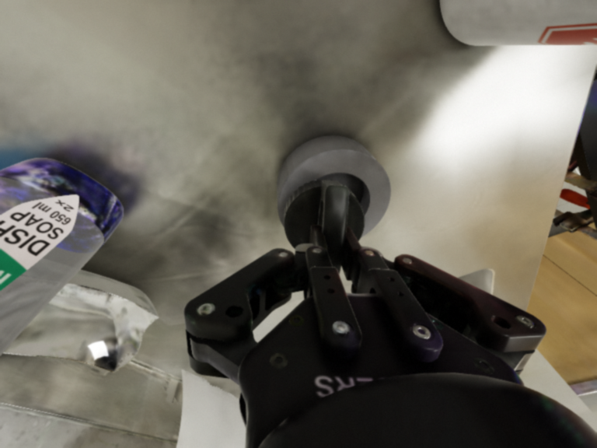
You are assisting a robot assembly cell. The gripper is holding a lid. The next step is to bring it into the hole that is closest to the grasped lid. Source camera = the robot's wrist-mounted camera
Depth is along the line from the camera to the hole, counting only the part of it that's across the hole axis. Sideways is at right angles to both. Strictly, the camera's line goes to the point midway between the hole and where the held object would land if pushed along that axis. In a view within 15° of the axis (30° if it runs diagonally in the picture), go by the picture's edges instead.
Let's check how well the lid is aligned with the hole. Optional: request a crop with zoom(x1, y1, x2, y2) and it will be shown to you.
zoom(200, 130, 400, 330)
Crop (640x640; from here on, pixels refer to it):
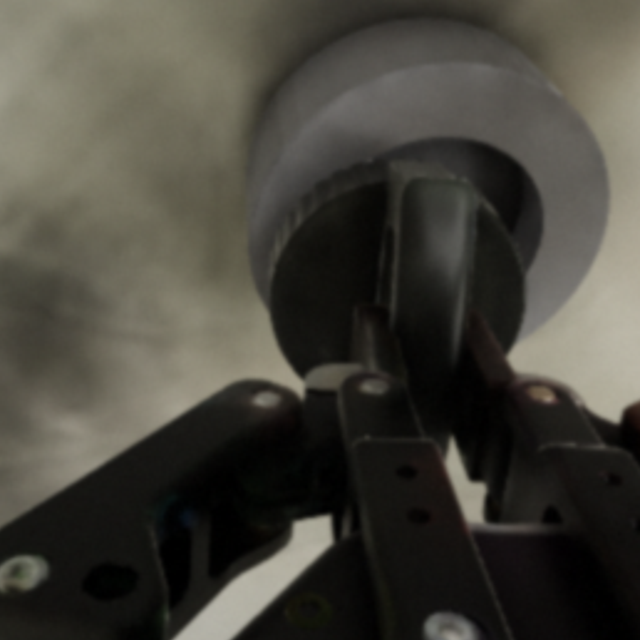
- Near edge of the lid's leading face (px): (348, 164)
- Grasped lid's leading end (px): (389, 276)
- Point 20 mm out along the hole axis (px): (445, 281)
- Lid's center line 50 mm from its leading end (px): (413, 358)
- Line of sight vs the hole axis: 36°

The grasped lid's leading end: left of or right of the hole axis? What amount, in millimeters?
Left, 14.6 mm

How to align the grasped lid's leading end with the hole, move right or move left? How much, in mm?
Right, 14.6 mm

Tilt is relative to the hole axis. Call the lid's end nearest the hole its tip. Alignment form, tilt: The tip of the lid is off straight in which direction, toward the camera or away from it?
The tip is off straight by 14° away from the camera.
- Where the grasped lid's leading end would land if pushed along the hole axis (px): (380, 245)
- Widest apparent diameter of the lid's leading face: 241 px
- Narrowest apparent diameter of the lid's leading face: 222 px
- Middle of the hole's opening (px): (430, 243)
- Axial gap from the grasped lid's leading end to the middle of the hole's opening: 16.3 mm

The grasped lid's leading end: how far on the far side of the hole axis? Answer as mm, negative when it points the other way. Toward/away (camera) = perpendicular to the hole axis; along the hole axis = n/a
-5.6

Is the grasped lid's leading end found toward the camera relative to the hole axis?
Yes
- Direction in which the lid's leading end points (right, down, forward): [-0.02, -0.40, 0.91]
